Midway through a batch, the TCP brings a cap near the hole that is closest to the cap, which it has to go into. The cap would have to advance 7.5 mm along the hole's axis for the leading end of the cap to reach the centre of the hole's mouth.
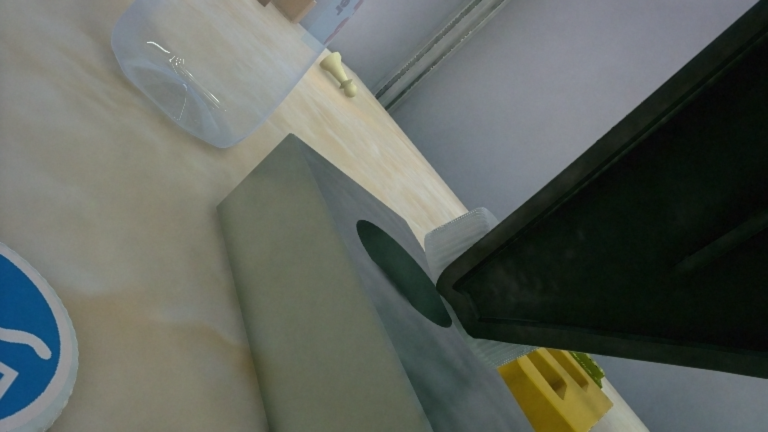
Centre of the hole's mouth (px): (405, 271)
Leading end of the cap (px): (462, 298)
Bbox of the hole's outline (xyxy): [356, 219, 452, 327]
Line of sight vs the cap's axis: 77 deg
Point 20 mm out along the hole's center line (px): (472, 212)
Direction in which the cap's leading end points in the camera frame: [-0.84, 0.46, 0.28]
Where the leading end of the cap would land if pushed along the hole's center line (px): (435, 321)

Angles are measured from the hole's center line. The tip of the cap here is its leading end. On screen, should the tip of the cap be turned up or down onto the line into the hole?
down

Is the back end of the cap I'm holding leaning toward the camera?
Yes.

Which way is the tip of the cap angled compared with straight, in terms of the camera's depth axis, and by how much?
Away from the camera, 3°

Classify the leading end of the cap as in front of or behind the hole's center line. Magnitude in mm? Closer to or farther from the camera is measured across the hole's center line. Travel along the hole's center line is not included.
7.8 mm in front

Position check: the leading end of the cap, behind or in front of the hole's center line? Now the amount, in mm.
7.8 mm in front
